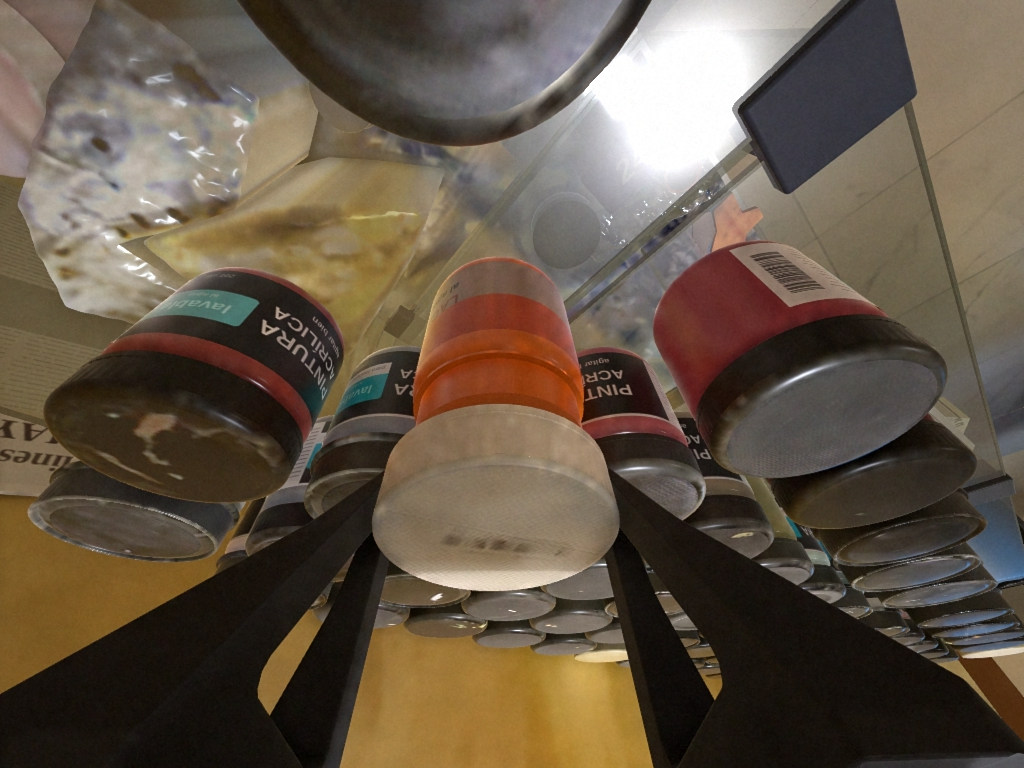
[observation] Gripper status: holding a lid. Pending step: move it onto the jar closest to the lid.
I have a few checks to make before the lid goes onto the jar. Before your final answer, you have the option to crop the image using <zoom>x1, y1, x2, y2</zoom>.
<zoom>300, 250, 690, 640</zoom>
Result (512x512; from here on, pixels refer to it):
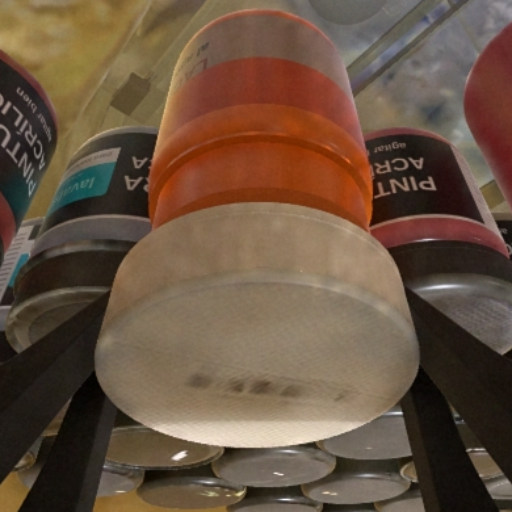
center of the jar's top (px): (261, 265)
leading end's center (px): (259, 308)
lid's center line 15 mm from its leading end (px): (259, 370)
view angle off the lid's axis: 54 degrees
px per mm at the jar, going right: 4.1
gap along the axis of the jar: 11.7 mm
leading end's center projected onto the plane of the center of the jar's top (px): (259, 265)
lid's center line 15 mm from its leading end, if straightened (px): (259, 374)
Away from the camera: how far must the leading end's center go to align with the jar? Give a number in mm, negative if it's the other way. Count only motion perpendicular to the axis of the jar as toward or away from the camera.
0.1
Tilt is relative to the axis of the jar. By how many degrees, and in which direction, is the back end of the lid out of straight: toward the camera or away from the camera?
6°, toward the camera
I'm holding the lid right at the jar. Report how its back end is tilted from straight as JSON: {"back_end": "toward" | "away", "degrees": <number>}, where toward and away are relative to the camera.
{"back_end": "toward", "degrees": 6}
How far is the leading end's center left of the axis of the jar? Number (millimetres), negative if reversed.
0.6
